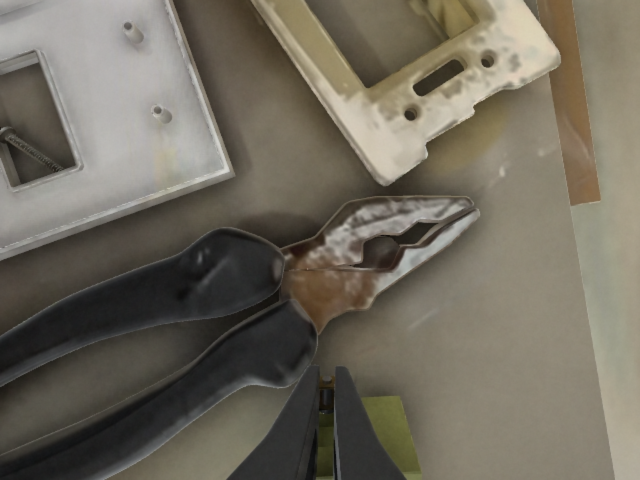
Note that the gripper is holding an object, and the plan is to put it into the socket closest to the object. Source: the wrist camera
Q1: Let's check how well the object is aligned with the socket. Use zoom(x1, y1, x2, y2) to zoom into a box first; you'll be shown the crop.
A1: zoom(250, 340, 390, 480)
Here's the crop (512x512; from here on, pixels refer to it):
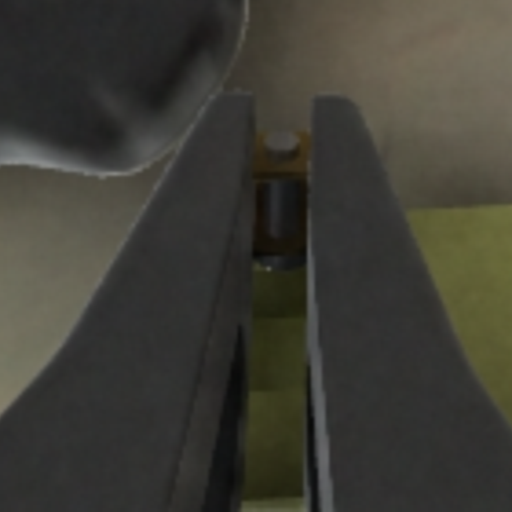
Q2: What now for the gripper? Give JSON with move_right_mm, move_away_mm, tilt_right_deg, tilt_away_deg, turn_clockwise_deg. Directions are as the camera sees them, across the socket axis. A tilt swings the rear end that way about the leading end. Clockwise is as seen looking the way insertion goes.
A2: {"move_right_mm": 0.1, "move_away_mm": 3.2, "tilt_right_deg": 0, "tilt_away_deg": -13, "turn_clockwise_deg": 0}
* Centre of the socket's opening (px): (285, 326)
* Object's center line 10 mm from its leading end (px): (281, 143)
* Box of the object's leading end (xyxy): [249, 239, 315, 282]
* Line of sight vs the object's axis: 53°
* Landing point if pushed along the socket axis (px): (284, 361)
